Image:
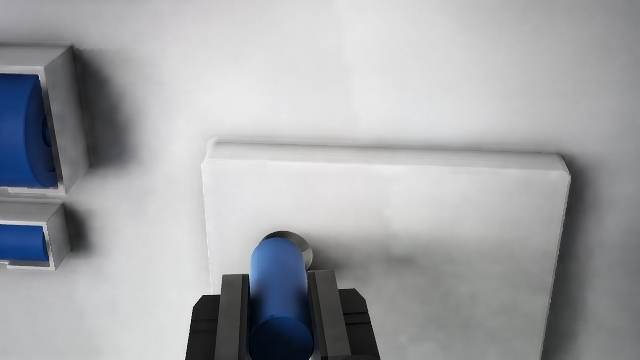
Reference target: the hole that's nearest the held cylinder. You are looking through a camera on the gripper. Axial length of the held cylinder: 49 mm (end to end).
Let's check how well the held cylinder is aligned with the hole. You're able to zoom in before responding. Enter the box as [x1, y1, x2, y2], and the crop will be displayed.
[180, 140, 400, 360]
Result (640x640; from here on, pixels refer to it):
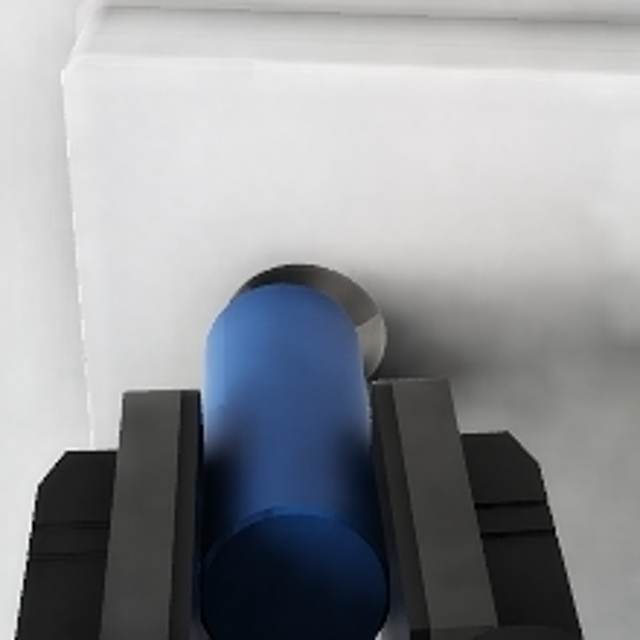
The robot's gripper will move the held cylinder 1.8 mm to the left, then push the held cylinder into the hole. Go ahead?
Not yet. That move goes the wrong way. Tilt the held cylinder's back end 7 degrees to the left and 11 degrees away from the viewer, pivoting on its leading end. Move the held cylinder 1.8 mm to the right. Then slide it straight in.
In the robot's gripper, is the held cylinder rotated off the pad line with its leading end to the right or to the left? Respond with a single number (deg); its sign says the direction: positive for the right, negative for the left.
0
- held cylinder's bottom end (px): (282, 354)
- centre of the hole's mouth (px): (304, 334)
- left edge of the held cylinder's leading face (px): (205, 340)
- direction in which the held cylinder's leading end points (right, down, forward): [-0.07, -0.30, 0.95]
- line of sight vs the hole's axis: 33 degrees
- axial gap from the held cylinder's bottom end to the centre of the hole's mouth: 3.8 mm
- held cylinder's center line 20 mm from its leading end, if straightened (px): (255, 469)
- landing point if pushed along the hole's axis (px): (287, 334)
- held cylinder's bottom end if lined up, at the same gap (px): (299, 354)
